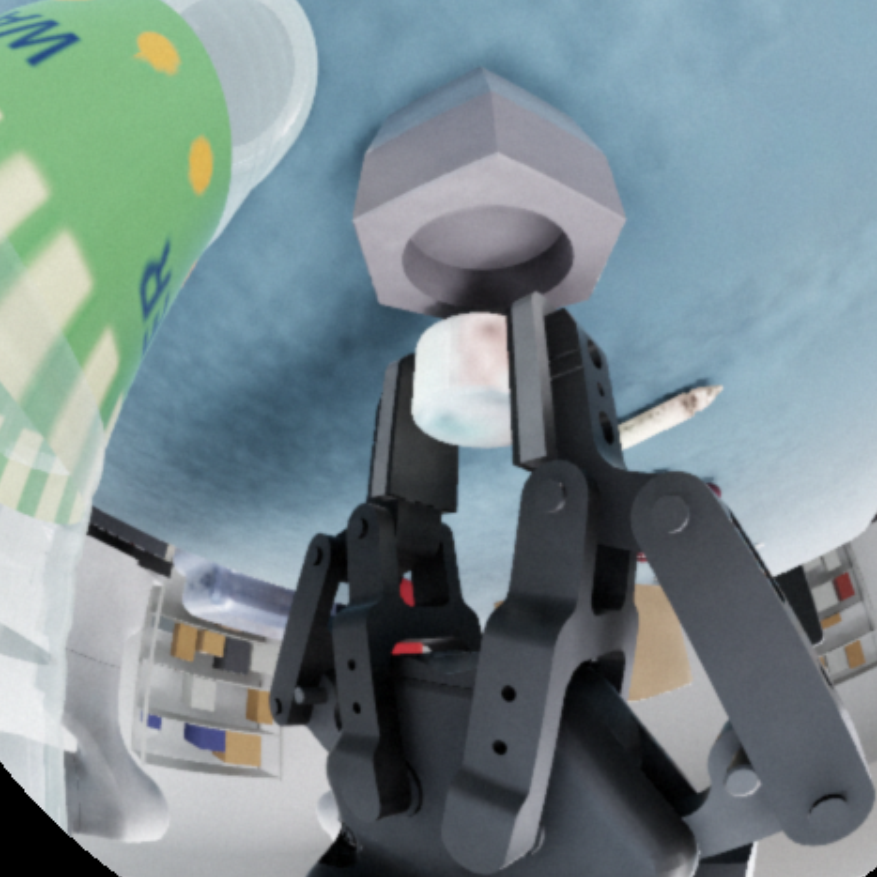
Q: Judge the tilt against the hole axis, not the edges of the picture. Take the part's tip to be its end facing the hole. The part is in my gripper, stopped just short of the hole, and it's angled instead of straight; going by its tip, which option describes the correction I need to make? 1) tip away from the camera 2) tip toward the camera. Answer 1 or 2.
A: 2

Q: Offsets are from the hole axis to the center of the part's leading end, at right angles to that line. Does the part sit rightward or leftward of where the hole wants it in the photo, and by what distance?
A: Leftward, 2.6 mm

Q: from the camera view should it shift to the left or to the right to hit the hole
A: to the right

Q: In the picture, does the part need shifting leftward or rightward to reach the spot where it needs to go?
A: It needs shifting rightward.

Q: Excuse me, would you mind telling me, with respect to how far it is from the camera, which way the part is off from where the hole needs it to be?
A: Too far from the camera

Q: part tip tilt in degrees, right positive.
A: 3

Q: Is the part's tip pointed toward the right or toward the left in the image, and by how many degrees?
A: Toward the right, 3°
